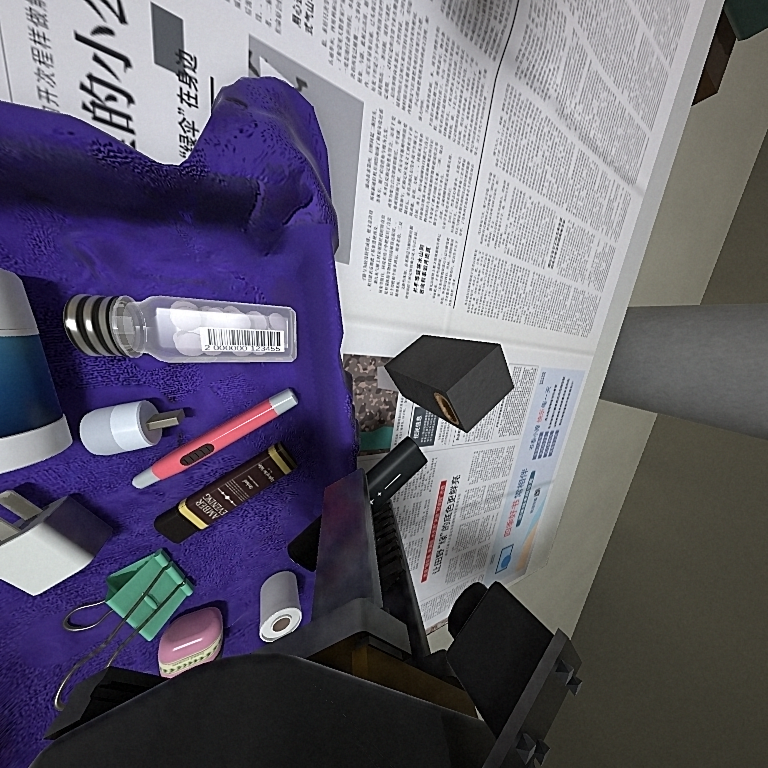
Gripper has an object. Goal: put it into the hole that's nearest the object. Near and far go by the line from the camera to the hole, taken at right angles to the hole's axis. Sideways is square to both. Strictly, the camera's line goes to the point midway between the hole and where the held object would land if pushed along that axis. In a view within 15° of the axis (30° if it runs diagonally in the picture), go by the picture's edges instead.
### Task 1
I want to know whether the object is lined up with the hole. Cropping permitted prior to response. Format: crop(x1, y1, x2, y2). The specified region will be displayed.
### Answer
crop(310, 350, 480, 520)
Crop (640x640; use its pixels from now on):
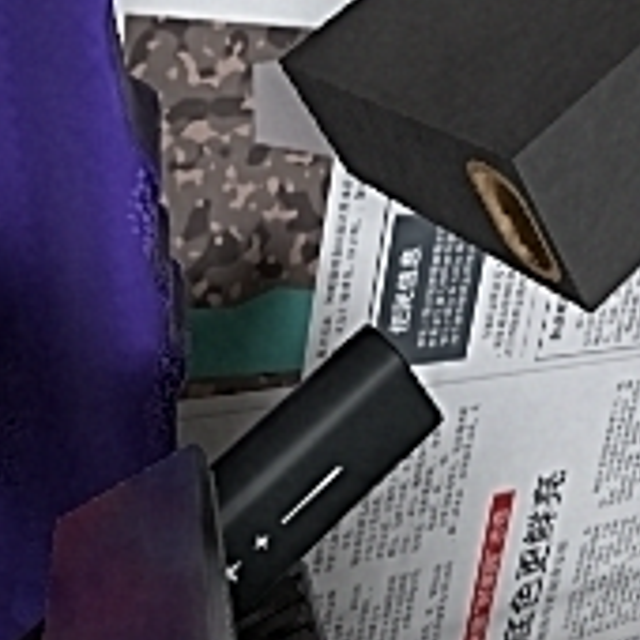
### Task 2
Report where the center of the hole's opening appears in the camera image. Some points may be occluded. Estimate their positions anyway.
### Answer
x=513, y=221
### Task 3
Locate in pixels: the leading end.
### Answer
x=406, y=371
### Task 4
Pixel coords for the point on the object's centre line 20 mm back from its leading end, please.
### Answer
x=308, y=462
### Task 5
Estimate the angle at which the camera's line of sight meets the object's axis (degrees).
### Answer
82 degrees
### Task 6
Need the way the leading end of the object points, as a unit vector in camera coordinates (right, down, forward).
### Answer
[0.75, -0.62, 0.20]
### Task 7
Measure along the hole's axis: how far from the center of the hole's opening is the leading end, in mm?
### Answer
30.1 mm
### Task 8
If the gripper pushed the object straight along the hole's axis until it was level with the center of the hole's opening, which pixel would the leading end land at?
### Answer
x=543, y=244
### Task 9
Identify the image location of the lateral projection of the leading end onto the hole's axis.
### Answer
x=379, y=344
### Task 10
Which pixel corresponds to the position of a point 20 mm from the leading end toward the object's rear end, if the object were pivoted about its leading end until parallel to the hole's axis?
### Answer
x=308, y=462
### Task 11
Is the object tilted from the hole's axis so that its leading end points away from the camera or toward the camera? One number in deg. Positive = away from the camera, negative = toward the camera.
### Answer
0
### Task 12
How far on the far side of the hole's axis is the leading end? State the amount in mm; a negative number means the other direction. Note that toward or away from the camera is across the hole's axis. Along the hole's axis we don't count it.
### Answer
-2.8
